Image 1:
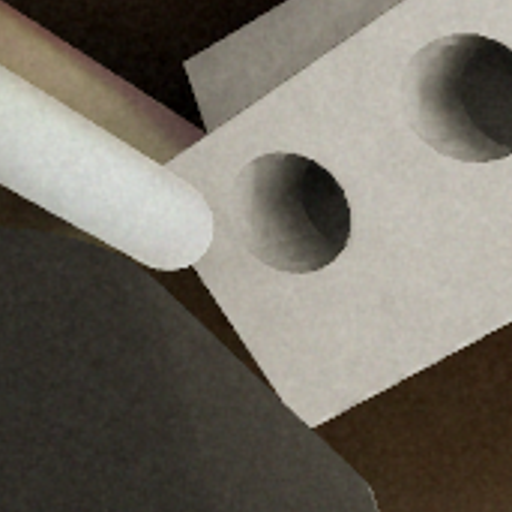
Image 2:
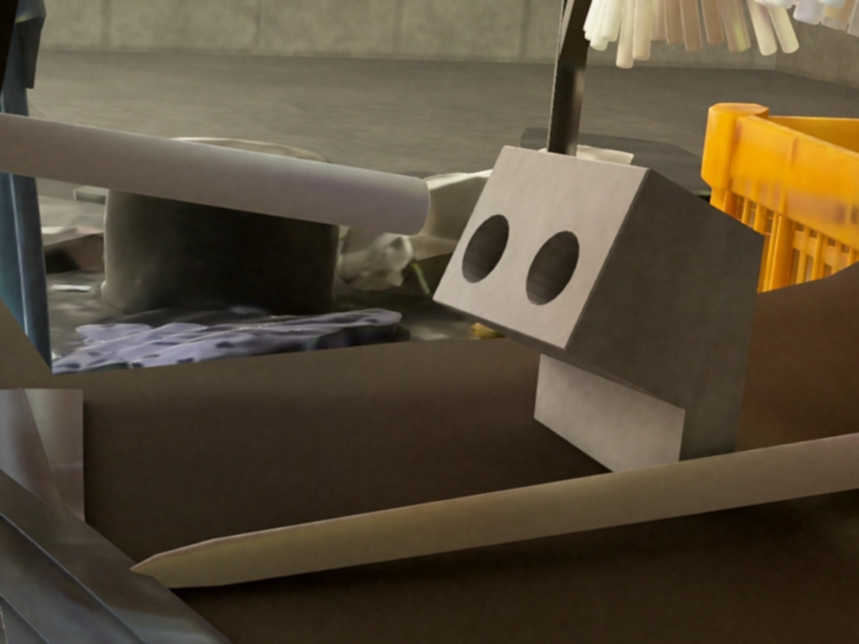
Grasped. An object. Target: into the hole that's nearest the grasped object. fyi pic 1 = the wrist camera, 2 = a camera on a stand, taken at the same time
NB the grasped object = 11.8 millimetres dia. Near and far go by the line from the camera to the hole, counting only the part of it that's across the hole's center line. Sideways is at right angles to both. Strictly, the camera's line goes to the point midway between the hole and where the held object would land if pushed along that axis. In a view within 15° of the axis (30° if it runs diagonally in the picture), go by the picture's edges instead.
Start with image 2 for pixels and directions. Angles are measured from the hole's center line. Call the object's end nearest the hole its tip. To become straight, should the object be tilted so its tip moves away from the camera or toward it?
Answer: It should be tilted so its tip moves away from the camera.
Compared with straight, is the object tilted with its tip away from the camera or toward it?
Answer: It's tilted with its tip toward the camera.
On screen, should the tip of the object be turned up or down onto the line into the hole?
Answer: down
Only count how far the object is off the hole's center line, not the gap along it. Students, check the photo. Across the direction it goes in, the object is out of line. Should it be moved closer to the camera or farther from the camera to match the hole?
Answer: Farther
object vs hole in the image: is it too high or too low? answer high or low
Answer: low
